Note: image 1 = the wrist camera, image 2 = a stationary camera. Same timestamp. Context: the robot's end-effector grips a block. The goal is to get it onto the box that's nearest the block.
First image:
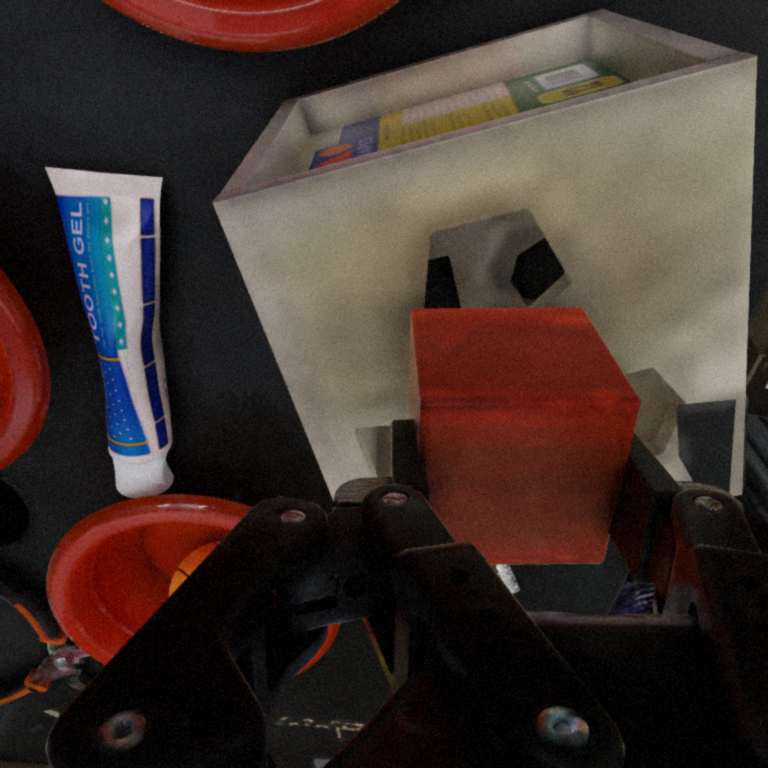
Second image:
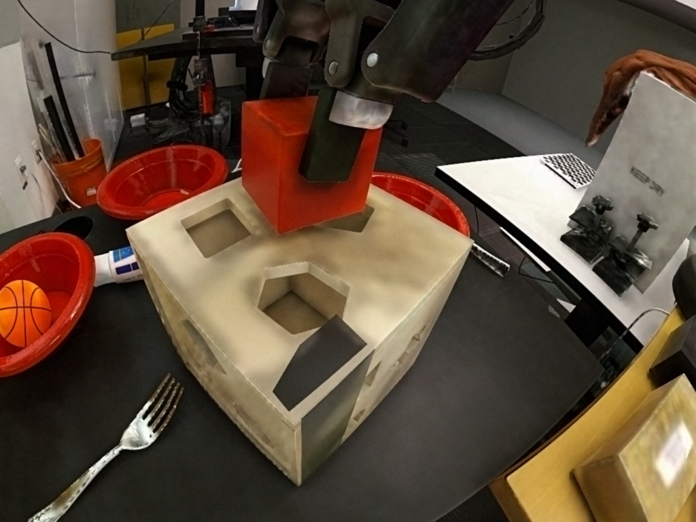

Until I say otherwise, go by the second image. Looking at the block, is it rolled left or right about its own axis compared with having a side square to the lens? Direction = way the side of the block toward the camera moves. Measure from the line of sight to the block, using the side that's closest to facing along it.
Right
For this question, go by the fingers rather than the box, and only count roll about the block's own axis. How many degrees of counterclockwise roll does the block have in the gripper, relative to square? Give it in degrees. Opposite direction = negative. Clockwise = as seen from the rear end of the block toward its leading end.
2
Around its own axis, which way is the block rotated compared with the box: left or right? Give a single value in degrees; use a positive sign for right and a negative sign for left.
-15
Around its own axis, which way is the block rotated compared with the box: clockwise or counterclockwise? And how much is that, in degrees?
15° clockwise
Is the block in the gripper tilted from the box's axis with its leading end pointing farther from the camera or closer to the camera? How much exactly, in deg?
0°
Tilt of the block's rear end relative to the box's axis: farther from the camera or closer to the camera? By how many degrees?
0°
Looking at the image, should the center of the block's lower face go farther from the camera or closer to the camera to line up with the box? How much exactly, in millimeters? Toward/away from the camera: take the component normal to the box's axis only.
10.0 mm closer
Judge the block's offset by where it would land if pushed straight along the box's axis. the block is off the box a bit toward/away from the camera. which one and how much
away, 10.0 mm
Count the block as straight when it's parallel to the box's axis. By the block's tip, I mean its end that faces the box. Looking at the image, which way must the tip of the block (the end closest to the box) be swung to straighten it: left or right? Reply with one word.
right
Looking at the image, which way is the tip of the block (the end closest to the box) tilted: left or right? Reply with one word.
left
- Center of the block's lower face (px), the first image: (490, 383)
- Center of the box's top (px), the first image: (513, 369)
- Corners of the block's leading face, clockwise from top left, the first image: (410, 307), (584, 305), (559, 450), (407, 451)
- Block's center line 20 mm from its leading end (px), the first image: (501, 424)
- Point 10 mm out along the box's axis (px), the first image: (518, 387)
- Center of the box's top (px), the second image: (301, 232)
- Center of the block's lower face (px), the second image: (301, 197)
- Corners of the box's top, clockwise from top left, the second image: (124, 229), (306, 150), (475, 240), (295, 427)
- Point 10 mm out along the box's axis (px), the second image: (302, 216)
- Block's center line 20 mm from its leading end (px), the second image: (304, 162)
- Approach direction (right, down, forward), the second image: [-0.12, 0.73, 0.68]
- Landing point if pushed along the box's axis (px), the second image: (300, 220)
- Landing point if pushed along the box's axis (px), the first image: (484, 357)
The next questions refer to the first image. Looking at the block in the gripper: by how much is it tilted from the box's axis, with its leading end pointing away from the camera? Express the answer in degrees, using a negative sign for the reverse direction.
1
